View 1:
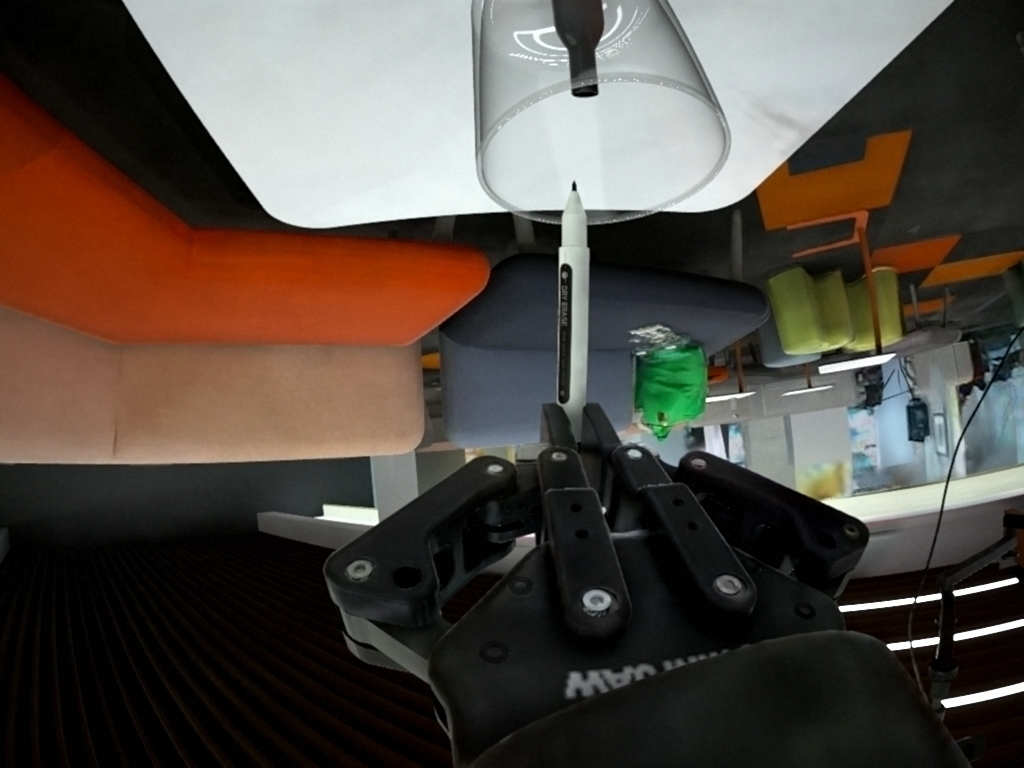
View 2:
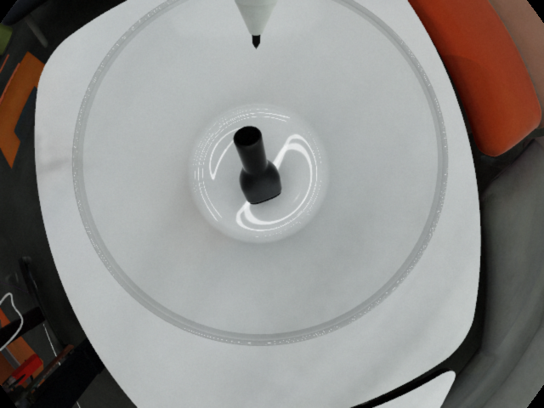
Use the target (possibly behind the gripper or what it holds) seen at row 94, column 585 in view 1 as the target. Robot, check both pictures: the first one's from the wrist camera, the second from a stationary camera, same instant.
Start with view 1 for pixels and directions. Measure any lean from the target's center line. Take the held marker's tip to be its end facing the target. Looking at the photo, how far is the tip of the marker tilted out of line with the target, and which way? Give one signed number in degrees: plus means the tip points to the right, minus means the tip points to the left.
3°

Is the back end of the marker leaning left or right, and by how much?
Left, 3°

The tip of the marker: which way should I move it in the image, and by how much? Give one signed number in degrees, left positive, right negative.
3°

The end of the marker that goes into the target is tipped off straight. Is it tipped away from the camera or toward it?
away

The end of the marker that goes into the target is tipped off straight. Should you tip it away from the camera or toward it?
toward

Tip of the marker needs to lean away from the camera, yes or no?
No

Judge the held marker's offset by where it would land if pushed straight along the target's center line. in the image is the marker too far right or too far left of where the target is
too far left

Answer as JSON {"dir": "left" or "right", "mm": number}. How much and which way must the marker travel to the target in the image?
{"dir": "right", "mm": 6.3}

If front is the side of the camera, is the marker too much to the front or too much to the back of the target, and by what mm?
Too much to the front, 6.2 mm.
